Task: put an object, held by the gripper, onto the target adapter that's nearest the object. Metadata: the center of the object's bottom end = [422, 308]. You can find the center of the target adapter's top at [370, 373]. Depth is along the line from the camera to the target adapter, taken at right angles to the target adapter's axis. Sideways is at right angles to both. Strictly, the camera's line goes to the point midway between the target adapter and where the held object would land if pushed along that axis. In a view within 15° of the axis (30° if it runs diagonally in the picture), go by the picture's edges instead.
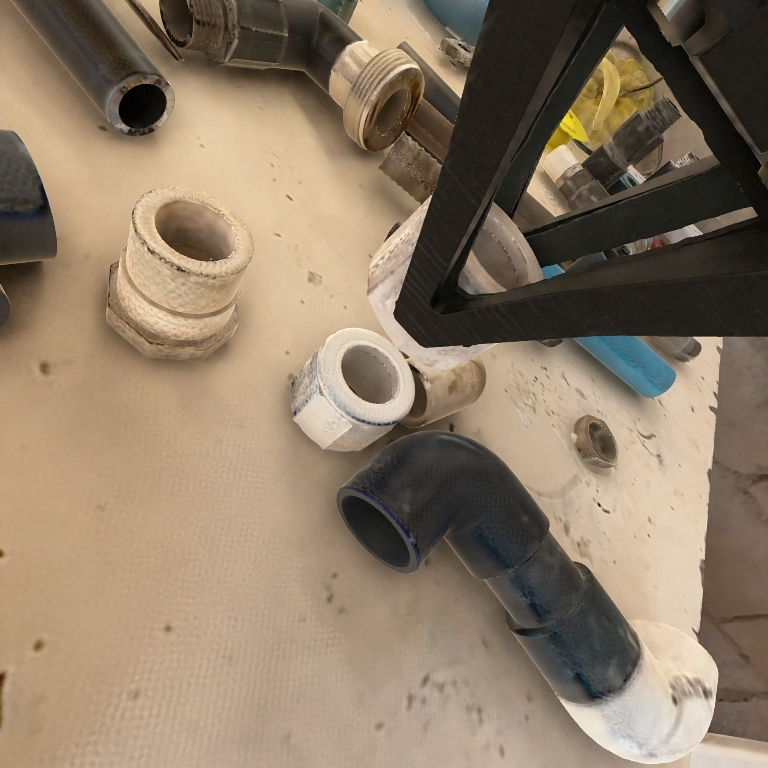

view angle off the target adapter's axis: 43°
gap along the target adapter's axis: 35.7 mm
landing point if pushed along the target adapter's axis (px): [359, 368]

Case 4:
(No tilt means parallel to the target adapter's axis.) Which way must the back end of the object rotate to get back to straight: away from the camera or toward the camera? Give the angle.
Toward the camera, 2°

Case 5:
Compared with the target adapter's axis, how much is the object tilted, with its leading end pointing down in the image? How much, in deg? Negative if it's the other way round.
-6

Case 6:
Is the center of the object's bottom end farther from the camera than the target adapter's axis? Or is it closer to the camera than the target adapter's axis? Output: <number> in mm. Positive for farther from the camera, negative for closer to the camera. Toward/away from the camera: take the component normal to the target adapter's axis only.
-2.2

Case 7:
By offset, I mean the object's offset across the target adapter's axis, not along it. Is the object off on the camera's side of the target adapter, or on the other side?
the camera's side
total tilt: 6°
